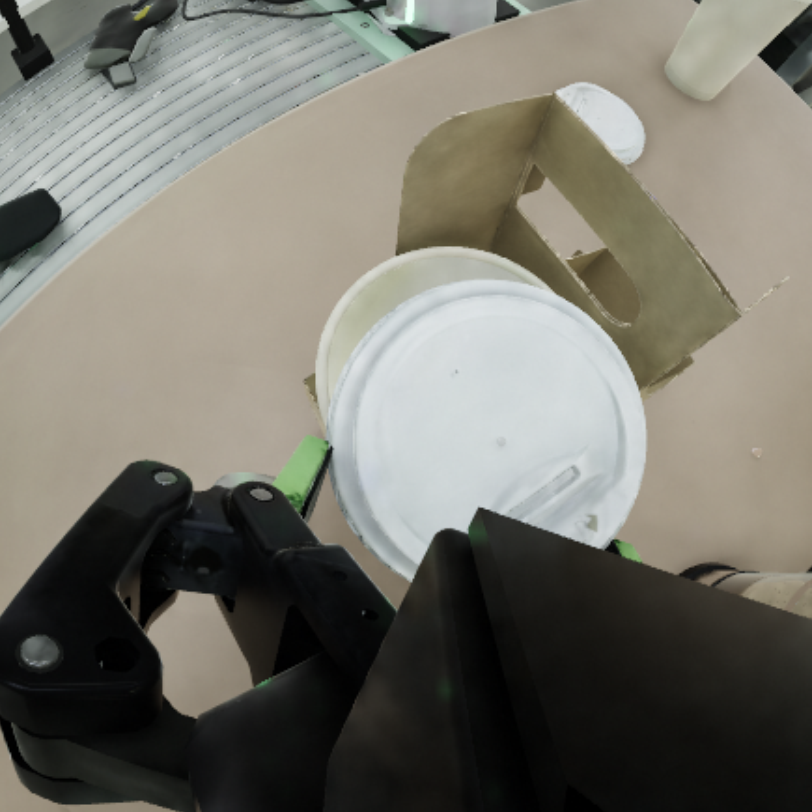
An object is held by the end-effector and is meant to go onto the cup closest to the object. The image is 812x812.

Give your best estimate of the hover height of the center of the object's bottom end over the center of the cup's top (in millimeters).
10
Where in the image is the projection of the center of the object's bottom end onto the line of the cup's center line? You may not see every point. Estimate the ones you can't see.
[468, 358]
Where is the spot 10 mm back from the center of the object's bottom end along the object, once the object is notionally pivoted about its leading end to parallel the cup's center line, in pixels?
[501, 433]
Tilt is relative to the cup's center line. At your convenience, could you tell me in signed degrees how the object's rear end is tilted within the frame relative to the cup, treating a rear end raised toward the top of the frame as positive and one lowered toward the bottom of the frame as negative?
-12°
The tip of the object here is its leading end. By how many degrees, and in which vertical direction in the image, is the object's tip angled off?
12° up
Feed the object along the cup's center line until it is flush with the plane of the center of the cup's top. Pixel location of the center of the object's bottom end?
[485, 447]
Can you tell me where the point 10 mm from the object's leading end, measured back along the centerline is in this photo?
[500, 441]
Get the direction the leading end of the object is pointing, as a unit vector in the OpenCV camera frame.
[-0.23, -0.06, 0.97]
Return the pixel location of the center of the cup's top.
[462, 370]
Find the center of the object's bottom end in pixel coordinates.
[492, 441]
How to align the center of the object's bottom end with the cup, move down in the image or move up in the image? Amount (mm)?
24 mm up
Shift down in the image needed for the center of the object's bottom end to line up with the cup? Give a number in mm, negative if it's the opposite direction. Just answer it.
-24
